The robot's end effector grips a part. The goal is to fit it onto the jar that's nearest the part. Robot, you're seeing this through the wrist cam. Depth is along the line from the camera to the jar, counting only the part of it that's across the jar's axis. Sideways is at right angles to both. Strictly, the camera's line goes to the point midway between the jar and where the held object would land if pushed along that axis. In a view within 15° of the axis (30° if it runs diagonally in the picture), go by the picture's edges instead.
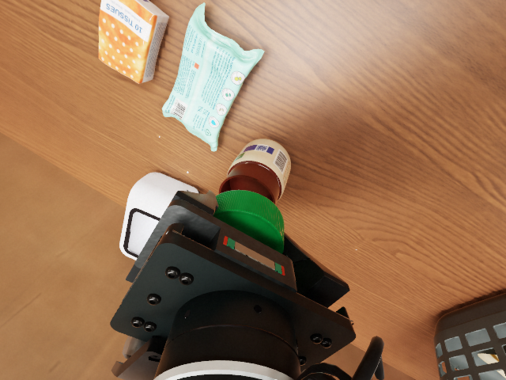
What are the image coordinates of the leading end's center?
(242, 224)
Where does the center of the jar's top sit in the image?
(246, 200)
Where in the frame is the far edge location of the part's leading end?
(230, 250)
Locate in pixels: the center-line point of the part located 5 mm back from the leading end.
(241, 228)
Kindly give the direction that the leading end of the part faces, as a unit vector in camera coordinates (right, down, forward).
[0.10, -0.54, 0.84]
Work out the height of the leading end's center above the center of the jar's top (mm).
40.1
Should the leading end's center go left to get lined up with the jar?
Yes
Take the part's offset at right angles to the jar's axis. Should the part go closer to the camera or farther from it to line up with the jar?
Farther
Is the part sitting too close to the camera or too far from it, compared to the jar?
Too close
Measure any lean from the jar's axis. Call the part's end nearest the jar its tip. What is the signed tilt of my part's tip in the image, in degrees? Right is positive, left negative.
-9°
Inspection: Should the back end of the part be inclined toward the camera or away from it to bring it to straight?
The back end should be inclined 7° away from the camera.
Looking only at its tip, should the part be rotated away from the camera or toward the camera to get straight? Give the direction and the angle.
Toward the camera, 7°
